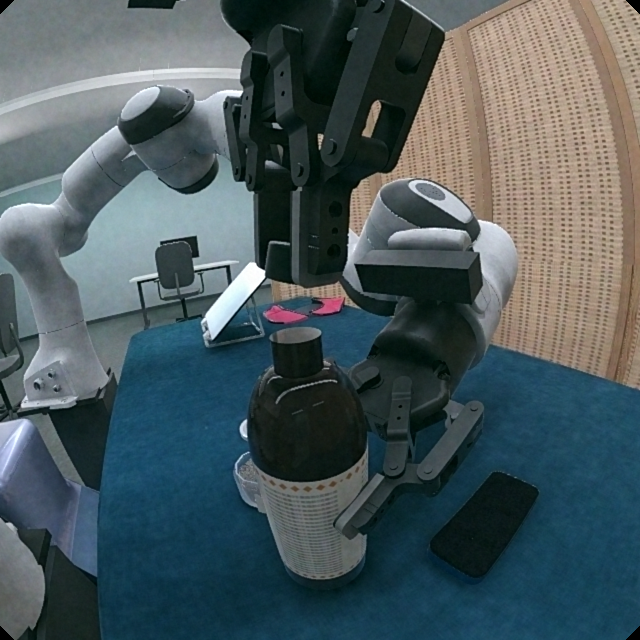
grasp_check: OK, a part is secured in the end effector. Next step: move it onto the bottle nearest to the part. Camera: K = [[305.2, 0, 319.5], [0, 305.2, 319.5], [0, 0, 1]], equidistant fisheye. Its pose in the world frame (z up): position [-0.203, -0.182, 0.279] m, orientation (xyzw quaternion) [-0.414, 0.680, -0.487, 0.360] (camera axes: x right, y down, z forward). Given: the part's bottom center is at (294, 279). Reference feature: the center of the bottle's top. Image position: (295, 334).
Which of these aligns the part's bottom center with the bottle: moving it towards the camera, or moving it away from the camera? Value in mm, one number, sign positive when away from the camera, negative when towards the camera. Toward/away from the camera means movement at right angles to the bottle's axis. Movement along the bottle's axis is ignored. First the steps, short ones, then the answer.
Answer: Bottom at (294, 279), bottle at (295, 334)
Gap along the axis ≈ 24.7 mm
Pushed straight on, it lands at (300, 331)
Its miss has a component of 2.3 px away from the camera
Scale that way ≈ 0.64 px/mm
Offset = 2.3 / 0.64 = 3.6 mm
=> -3.6
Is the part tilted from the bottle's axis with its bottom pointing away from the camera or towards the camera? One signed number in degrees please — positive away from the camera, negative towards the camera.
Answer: 2
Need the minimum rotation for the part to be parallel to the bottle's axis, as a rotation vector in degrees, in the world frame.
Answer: [-13, 6, 0]
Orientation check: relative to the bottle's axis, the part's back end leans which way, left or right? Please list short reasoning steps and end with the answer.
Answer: Bottom at (294, 279)
10 mm back along its center line: (298, 258)
If it were straight, that would be at (292, 257)
The difference has a component of 5.6 px right
At about 2.22 px/mm, that's 5.6 / 2.22 = 2.5 mm
Its back end leans asin(2.5 / 10) = 14° that way, so its bottom points left
=> right
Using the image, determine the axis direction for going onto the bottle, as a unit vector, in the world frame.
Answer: [0.00, 0.00, -1.00]
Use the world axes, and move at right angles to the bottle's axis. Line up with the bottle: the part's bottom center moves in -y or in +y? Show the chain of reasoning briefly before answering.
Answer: Move right ≈ -2.4 mm, along [-0.30, -0.95, 0.00]
Move away from the camera ≈ -3.7 mm, along [0.95, -0.30, 0.00]
y: -2.4 × -0.95 + -3.7 × -0.3 = 3.4 mm
=> +y
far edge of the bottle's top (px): (294, 327)
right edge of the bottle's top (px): (321, 331)
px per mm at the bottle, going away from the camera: 0.7
